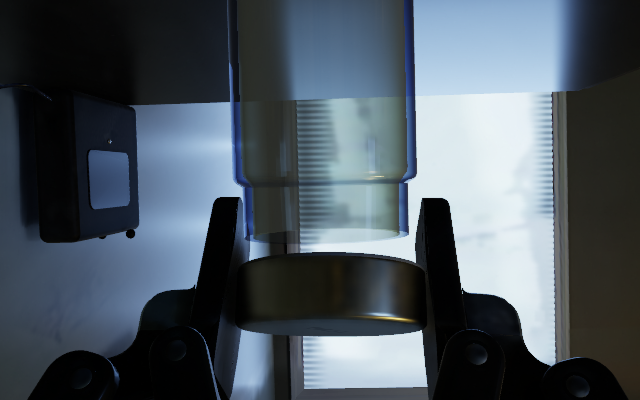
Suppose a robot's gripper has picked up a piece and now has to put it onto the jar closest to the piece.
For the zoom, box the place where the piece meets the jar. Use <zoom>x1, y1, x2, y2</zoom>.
<zoom>170, 80, 490, 400</zoom>
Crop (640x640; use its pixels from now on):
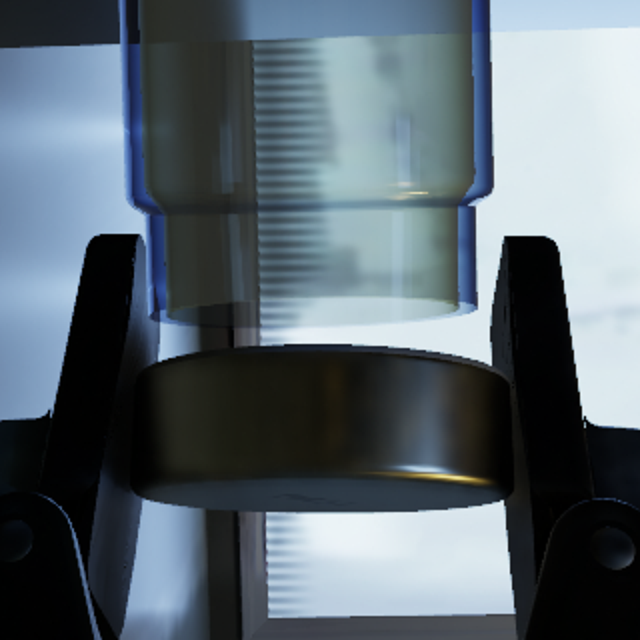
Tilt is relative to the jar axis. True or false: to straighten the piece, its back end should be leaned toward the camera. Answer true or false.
false
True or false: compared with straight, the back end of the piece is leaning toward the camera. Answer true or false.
true
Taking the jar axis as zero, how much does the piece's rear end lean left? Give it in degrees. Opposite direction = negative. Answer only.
2
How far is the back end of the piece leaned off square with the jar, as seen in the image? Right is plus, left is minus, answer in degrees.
-2°
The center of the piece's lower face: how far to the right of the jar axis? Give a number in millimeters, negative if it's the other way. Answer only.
0.9
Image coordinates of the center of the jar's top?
[310, 210]
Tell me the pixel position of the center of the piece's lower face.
[321, 382]
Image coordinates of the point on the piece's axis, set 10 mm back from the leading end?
[321, 466]
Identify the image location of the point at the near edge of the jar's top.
[309, 212]
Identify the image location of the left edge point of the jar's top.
[133, 215]
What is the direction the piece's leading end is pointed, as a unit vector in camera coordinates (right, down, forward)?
[0.01, -0.95, 0.30]
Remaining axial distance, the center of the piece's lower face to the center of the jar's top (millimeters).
20.8 mm
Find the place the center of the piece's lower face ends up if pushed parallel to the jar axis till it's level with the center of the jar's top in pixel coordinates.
[317, 210]
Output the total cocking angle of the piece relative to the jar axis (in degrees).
19°
